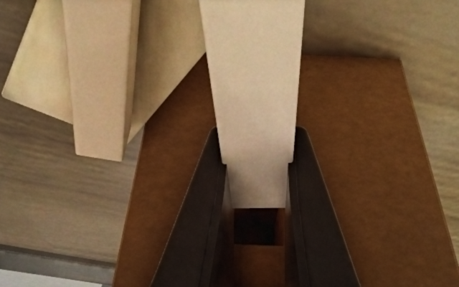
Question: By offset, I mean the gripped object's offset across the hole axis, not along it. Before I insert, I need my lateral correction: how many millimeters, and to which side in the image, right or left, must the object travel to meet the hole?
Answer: 1 mm, left
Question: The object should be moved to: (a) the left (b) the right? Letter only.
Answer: a
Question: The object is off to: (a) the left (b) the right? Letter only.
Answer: b
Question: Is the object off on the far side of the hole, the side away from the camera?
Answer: No
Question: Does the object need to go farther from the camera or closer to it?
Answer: Farther from the camera, by 2 mm.
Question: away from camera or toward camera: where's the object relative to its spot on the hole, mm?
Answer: toward camera, 2 mm
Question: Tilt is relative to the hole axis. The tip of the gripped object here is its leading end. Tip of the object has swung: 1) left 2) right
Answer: 2
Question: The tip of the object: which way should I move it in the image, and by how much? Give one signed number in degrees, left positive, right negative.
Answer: 5°
